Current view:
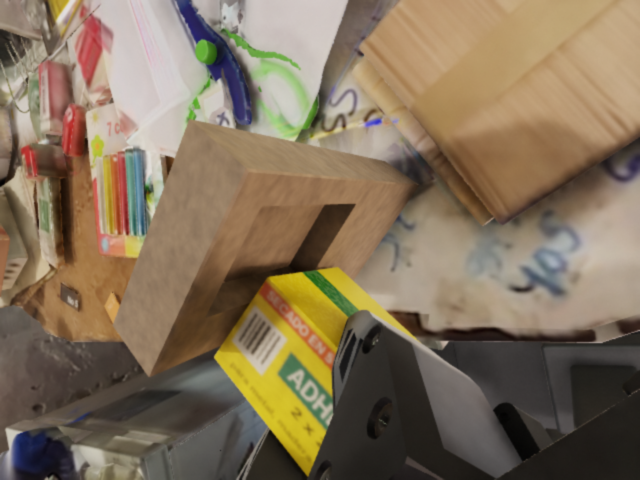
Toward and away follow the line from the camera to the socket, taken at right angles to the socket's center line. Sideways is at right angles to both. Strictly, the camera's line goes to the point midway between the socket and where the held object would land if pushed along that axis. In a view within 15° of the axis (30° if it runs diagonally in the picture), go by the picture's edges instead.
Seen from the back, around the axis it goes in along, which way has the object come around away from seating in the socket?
Clockwise

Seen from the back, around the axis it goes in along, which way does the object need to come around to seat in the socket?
Counterclockwise

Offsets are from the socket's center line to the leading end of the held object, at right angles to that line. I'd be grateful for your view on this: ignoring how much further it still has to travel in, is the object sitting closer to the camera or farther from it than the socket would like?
farther

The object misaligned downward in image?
Yes

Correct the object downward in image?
No
